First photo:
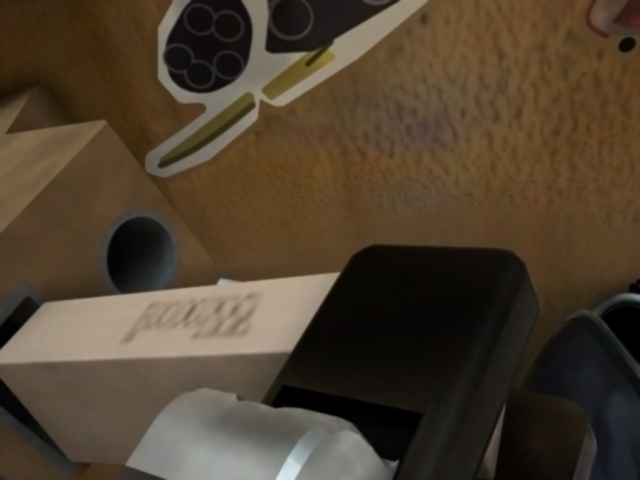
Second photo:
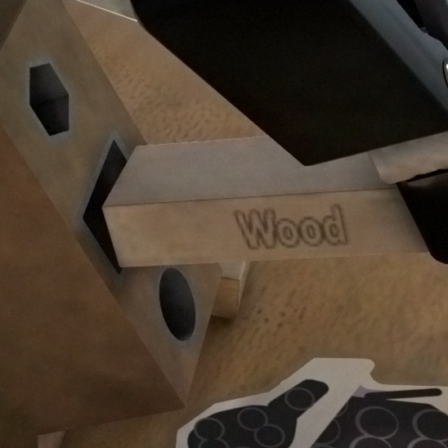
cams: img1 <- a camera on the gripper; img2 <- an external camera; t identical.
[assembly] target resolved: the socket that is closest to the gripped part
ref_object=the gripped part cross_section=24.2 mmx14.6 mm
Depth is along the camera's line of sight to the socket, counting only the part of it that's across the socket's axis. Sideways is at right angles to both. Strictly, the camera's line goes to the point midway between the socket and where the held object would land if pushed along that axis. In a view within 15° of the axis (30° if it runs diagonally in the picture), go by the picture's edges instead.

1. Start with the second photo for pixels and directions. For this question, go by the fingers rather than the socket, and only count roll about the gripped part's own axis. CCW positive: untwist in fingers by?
+7°
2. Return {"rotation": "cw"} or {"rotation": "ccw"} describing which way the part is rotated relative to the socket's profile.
{"rotation": "cw"}
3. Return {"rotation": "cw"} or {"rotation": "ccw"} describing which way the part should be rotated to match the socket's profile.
{"rotation": "ccw"}
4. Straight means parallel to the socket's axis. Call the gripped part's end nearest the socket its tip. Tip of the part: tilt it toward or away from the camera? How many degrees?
Away, 6°
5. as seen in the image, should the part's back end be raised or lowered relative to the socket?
it should be raised.
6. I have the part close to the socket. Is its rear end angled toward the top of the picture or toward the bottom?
Bottom
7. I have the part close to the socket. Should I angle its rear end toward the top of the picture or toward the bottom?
Top
